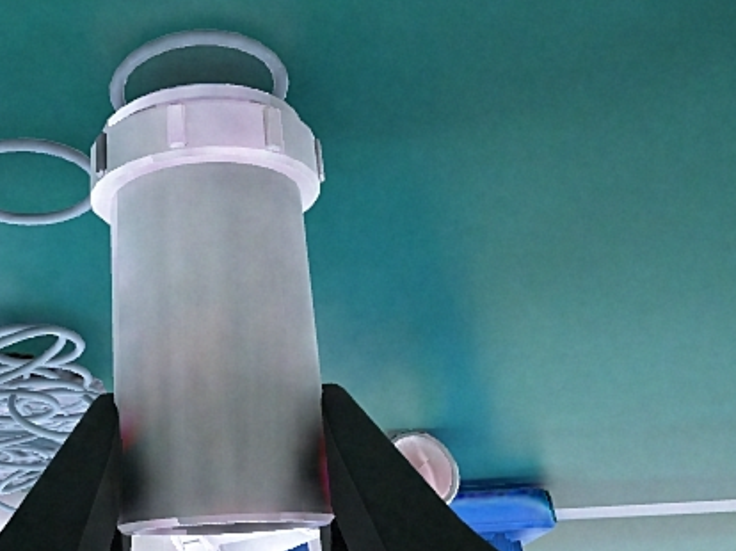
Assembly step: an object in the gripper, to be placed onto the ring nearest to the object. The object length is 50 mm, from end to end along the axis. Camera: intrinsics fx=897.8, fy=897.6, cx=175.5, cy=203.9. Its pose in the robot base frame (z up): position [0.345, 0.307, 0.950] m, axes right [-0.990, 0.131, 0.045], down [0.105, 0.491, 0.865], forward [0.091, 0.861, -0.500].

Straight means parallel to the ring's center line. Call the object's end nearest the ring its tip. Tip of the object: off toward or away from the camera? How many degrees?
Toward, 6.9°
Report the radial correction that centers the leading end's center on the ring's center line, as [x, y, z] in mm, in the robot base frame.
[-0.2, -1.7, 0.0]
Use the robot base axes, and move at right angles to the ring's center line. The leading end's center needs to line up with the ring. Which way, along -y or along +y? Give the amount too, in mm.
2 mm -y
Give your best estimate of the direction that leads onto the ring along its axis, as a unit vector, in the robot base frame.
[0.00, 0.00, -1.00]
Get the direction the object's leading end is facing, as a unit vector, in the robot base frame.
[-0.02, -0.12, -0.99]
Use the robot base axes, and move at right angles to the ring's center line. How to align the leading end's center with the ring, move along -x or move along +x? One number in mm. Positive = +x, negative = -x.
0
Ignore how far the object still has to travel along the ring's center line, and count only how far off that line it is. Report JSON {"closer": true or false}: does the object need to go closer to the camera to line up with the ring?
{"closer": true}
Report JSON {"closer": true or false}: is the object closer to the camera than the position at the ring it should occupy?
{"closer": false}
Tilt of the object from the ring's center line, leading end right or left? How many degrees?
0.5 degrees right
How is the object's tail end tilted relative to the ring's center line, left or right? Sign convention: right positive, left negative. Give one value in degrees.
-0.5
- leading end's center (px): (201, 131)
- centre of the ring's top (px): (199, 96)
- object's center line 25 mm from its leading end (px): (212, 311)
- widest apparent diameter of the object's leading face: 198 px
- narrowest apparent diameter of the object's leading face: 93 px
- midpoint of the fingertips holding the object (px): (220, 426)
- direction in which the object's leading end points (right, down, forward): [-0.04, -0.92, 0.39]
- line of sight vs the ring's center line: 53.2 degrees
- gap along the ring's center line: 5 mm
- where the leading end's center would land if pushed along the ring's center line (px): (199, 103)
